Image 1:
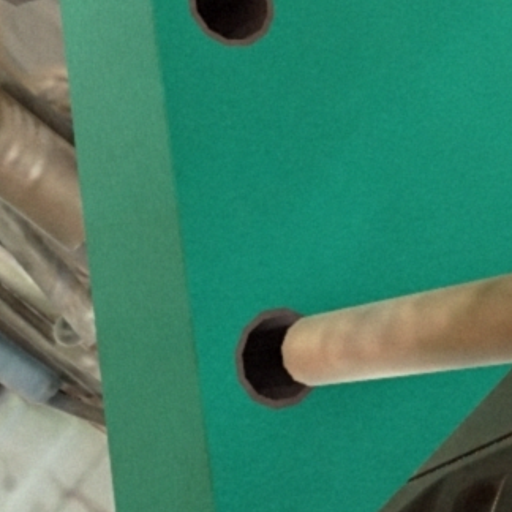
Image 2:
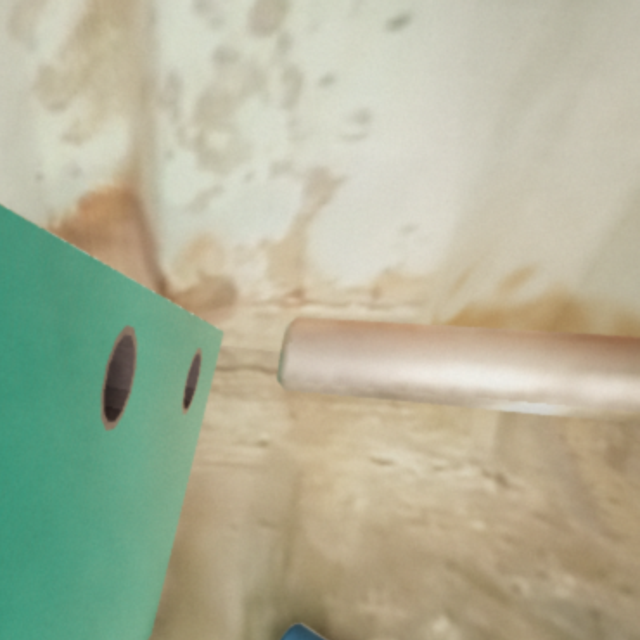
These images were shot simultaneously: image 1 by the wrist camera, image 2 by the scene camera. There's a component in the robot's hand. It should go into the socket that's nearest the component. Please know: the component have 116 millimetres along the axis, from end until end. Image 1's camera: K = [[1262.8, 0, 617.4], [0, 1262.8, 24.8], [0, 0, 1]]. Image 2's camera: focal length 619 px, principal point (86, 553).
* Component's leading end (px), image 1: (310, 350)
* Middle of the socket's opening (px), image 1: (280, 357)
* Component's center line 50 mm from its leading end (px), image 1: (495, 320)
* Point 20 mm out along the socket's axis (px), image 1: (346, 345)
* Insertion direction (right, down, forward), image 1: [-0.69, 0.27, 0.68]
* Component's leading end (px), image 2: (282, 353)
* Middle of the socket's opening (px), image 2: (119, 379)
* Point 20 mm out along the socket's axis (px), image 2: (247, 406)
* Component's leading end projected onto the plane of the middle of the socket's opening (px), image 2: (130, 326)
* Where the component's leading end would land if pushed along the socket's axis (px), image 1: (235, 364)
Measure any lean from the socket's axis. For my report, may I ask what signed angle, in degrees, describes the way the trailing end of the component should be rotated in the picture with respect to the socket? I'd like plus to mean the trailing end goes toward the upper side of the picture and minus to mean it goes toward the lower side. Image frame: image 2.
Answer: -6°
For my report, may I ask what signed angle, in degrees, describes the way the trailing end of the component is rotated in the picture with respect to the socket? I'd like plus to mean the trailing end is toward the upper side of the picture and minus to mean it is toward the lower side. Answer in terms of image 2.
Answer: +6°
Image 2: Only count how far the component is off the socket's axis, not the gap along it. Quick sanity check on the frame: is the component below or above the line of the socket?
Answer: Above
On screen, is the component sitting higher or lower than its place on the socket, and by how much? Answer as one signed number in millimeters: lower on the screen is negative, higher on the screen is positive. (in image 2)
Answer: +8.0 mm
